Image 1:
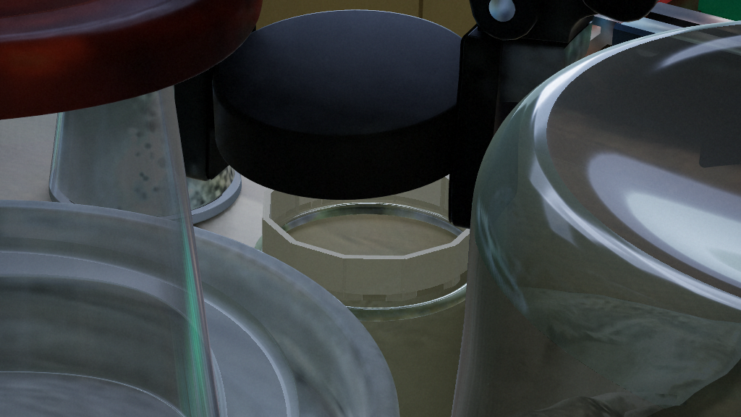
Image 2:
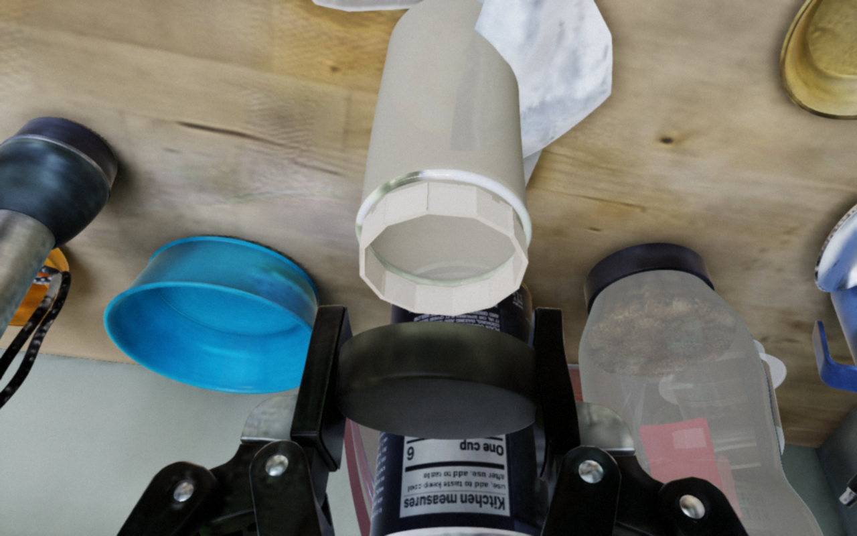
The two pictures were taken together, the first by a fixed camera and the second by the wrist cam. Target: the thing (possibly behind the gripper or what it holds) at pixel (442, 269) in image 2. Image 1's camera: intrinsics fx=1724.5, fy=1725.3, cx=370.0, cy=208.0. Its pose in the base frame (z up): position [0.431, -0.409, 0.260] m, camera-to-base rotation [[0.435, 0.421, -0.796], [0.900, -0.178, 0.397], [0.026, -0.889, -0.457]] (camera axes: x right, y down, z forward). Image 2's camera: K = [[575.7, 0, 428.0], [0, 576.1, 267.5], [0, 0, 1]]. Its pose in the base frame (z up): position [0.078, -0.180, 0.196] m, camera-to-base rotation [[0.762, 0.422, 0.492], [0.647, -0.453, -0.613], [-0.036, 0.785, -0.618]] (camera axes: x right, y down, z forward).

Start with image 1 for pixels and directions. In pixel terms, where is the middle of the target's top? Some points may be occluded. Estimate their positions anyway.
(372, 206)
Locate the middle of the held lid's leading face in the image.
(349, 129)
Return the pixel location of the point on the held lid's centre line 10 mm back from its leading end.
(347, 83)
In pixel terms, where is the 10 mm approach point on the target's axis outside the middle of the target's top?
(373, 161)
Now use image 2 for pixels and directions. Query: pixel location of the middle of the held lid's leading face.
(438, 362)
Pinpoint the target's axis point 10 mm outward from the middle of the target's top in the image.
(441, 300)
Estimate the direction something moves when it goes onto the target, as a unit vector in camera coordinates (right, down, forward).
[0.04, -0.79, 0.62]
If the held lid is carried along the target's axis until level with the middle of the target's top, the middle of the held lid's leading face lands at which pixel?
(440, 294)
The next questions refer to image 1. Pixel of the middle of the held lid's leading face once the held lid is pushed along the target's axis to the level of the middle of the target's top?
(347, 230)
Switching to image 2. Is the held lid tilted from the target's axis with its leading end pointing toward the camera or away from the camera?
toward
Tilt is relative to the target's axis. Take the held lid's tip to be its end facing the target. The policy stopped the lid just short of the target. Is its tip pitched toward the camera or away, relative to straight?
Its tip is pitched toward the camera.
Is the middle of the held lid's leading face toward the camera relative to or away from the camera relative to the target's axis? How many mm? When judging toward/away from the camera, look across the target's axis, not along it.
away, 11.5 mm
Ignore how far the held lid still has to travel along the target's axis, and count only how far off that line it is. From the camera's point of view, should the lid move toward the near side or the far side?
Toward the near side.
